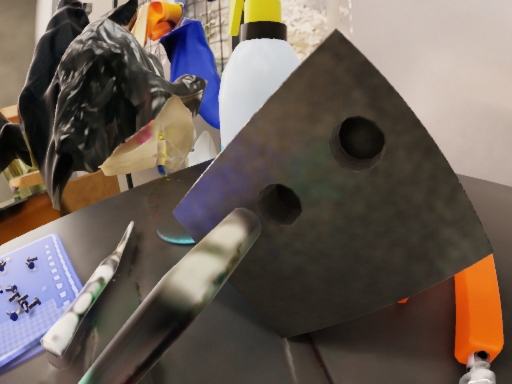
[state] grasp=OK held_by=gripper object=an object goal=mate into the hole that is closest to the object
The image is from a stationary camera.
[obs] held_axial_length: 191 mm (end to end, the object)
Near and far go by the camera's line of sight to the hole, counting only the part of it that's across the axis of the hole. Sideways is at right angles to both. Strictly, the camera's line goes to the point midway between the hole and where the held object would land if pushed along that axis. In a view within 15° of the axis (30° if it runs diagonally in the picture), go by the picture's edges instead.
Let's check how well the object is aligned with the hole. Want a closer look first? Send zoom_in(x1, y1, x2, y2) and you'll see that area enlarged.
zoom_in(120, 80, 350, 310)
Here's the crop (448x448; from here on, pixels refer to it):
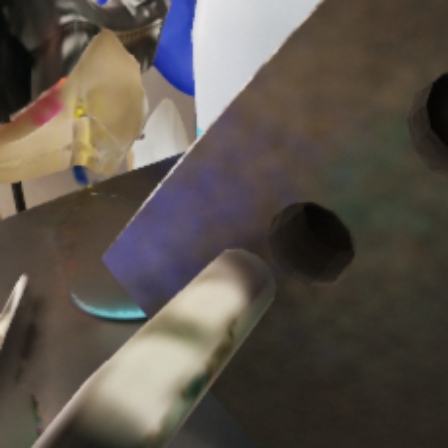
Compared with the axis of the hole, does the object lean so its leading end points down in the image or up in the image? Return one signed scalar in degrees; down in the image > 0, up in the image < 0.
-4
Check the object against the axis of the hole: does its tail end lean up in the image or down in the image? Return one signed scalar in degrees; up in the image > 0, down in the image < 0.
-4
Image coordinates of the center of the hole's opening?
[309, 246]
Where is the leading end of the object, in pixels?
[244, 278]
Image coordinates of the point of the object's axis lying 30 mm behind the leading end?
[123, 411]
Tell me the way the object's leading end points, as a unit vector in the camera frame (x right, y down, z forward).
[0.44, -0.43, 0.79]
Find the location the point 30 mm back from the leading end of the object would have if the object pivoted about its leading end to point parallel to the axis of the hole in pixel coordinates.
[113, 393]
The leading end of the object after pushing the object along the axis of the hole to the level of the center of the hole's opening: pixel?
[297, 231]
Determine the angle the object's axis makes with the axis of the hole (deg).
5°
